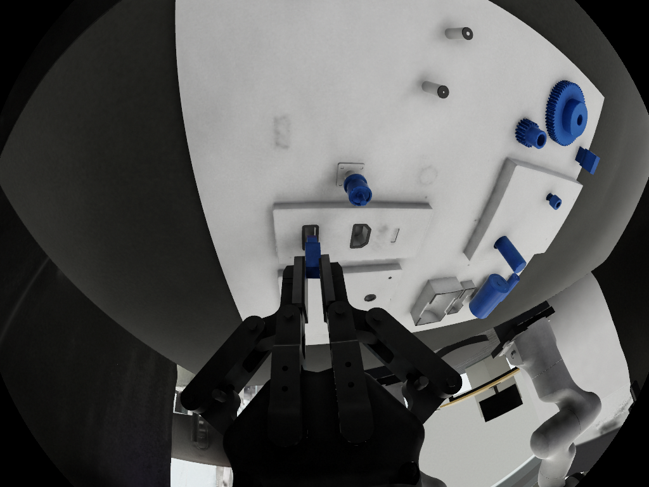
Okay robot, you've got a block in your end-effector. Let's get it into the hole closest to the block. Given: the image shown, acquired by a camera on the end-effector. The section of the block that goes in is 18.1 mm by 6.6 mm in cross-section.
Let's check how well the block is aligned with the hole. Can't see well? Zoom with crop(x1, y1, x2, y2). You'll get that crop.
crop(270, 210, 370, 310)
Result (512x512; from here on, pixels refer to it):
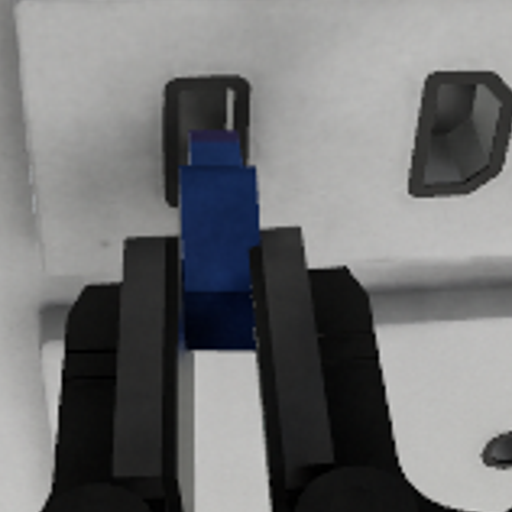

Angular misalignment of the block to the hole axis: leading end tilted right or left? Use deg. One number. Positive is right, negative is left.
+1

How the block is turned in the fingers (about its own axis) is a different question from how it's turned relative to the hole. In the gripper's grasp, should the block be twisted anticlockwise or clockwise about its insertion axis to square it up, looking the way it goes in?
Anticlockwise

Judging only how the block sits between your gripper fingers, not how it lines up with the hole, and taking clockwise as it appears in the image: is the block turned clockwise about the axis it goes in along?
Yes

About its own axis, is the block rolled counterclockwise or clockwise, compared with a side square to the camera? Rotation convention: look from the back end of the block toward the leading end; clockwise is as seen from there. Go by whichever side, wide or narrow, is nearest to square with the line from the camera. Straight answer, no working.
Clockwise

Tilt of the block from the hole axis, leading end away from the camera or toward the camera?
Away

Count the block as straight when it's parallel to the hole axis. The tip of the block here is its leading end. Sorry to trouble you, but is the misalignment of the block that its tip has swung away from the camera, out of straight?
Yes
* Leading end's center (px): [211, 185]
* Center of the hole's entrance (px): [206, 144]
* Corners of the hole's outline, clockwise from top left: [178, 90], [235, 88], [231, 195], [179, 197]
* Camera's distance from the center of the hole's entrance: 17.2 cm
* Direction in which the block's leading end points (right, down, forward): [-0.09, -0.59, 0.80]
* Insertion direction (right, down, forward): [-0.11, -0.66, 0.74]
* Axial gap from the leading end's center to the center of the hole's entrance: 8.4 mm
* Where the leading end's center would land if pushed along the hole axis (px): [207, 144]
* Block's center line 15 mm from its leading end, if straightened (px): [220, 265]
